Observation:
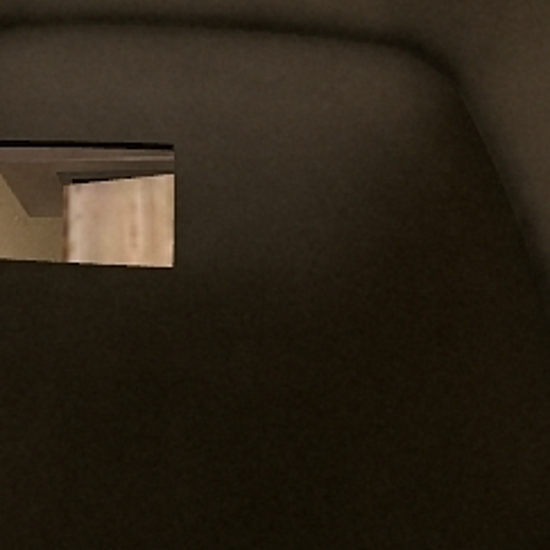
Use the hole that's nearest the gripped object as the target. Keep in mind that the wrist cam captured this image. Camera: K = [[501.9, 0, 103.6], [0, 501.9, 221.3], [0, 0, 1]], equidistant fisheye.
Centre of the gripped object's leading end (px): (150, 196)
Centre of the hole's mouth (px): (139, 192)
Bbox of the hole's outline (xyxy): [56, 169, 224, 210]
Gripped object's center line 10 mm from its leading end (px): (151, 227)
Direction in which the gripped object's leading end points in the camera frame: [-0.01, -0.96, 0.28]
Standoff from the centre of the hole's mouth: 2.7 mm
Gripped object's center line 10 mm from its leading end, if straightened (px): (151, 227)
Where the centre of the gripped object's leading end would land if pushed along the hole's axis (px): (150, 188)
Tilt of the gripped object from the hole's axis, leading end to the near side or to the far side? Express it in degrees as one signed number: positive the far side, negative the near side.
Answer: 0
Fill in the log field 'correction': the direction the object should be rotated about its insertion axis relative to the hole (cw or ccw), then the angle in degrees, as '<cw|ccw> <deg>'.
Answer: cw 12
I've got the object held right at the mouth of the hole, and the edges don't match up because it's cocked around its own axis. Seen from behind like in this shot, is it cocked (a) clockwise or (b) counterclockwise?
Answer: b
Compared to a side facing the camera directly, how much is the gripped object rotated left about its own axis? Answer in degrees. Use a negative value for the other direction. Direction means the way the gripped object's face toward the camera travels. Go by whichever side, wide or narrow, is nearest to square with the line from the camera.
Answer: +9
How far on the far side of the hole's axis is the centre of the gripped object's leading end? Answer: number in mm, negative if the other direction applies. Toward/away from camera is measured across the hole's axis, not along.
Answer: -3.0
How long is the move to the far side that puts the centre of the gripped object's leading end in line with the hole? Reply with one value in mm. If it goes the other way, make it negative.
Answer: +3.0
